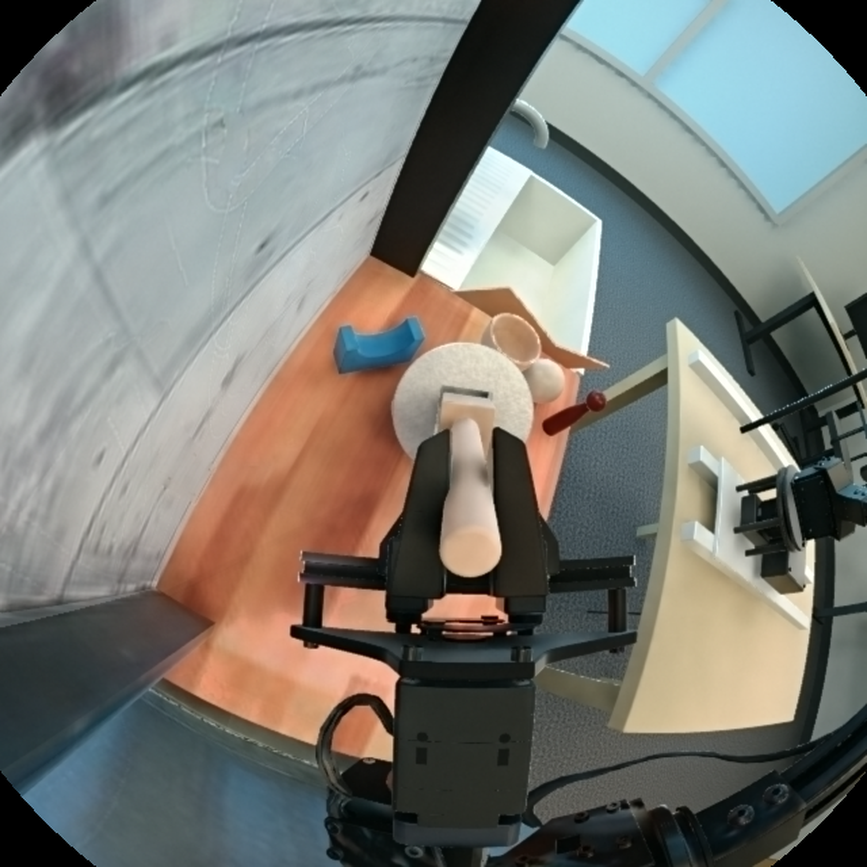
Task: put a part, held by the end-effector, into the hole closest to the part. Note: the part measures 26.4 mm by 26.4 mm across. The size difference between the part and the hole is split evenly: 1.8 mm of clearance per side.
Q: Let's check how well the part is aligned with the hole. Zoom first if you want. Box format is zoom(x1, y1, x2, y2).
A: zoom(400, 360, 540, 500)
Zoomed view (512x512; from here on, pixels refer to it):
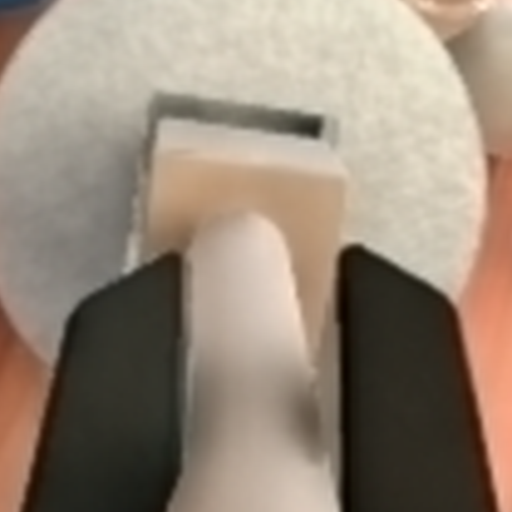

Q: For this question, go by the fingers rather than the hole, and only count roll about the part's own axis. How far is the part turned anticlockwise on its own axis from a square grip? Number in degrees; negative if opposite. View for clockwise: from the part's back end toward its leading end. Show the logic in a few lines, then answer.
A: Across its leading end, its midline runs from [147, 200] to [315, 224]
Square in the fingers, that would run from [146, 211] to [316, 213]
So it's rolled about 8° clockwise
So: -8

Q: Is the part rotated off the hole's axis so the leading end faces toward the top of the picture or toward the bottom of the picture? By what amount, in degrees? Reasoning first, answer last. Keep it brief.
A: Leading end at [231, 212]
50 mm back along its center line: [242, 291]
If it were straight, that would be at [244, 297]
The difference has a component of 5.2 px toward the top of the picture
At about 8.11 px/mm, that's 5.2 / 8.11 = 0.6 mm
Its back end leans asin(0.6 / 50) = 1° that way, so its leading end points toward the bottom of the picture
So: 1 degree down

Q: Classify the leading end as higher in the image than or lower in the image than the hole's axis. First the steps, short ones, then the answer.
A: Leading end at [231, 212], hole at [232, 198]
Gap along the axis ≈ 1.6 mm
Pushed straight in, it lands at [231, 210]
Its miss has a component of 11.4 px toward the bottom of the picture
Scale that way ≈ 6.32 px/mm
Offset = 11.4 / 6.32 = 1.8 mm
So: lower

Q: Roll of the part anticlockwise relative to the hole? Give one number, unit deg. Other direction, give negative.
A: 0

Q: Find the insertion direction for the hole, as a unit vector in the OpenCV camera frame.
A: [0.05, -0.24, 0.97]

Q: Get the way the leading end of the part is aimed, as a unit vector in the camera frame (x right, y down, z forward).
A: [0.05, -0.23, 0.97]

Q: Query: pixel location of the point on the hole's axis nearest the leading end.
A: [232, 200]
